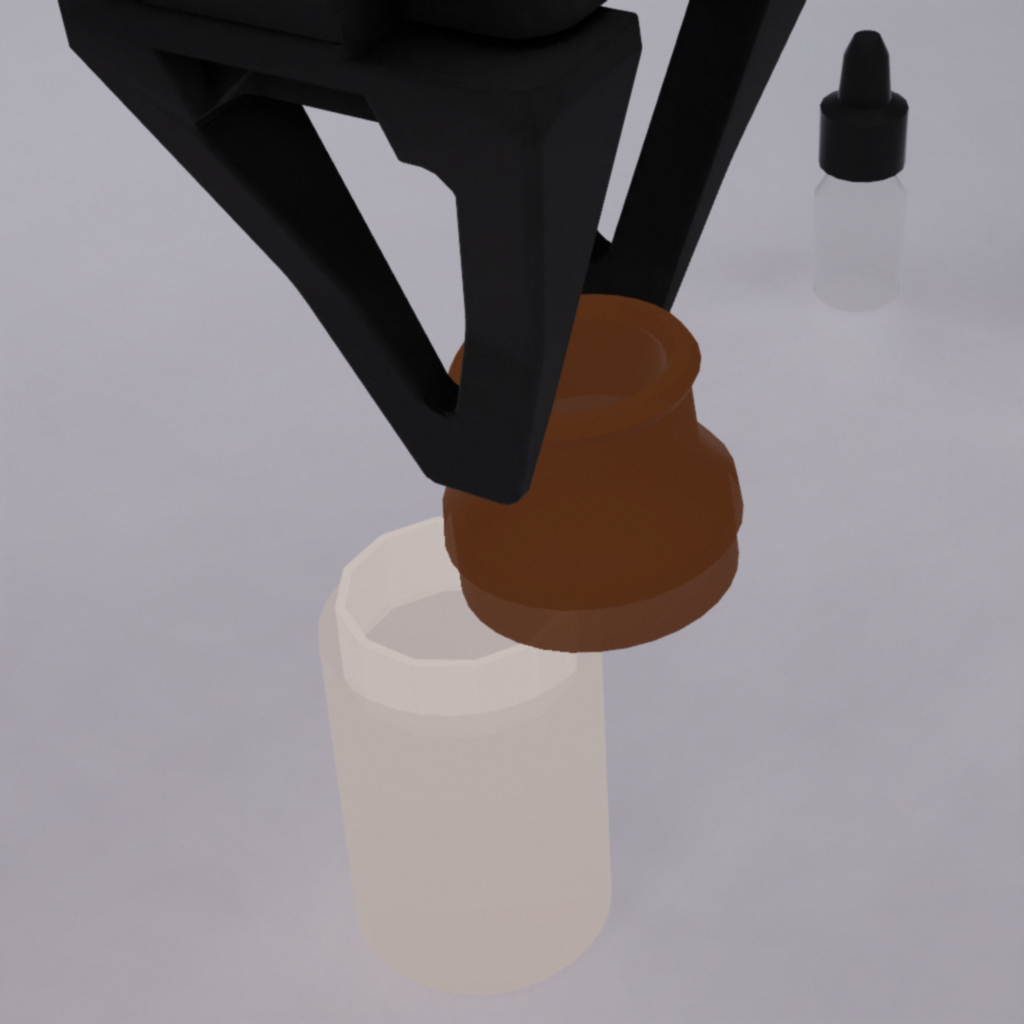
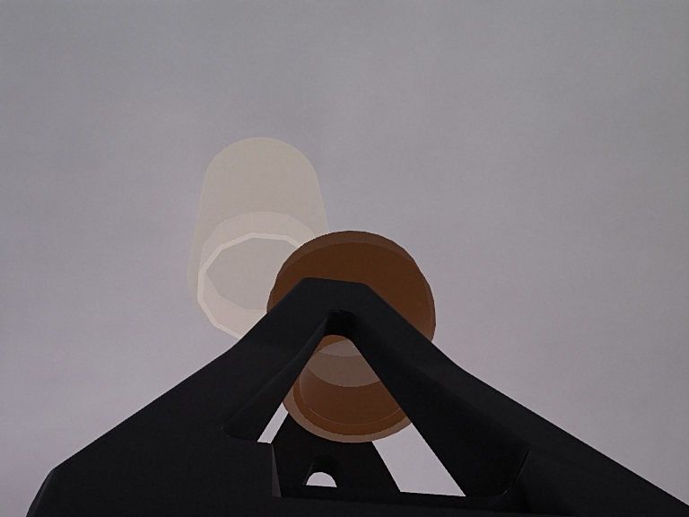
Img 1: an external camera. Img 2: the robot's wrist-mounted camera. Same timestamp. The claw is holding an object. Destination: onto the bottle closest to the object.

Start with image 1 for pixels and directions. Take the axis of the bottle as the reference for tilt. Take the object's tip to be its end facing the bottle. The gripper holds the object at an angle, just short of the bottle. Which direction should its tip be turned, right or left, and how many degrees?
Left, 4 degrees
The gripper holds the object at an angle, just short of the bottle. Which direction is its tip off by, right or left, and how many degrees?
Right, 4 degrees
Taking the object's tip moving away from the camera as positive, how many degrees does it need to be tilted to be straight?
2°
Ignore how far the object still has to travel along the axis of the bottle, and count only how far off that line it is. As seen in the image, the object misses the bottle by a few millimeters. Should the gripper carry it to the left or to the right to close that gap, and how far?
To the left, 20 mm
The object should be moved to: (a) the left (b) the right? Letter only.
a
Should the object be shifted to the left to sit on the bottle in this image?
Yes
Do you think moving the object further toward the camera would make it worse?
Yes
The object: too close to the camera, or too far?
Too close
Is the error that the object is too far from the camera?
No
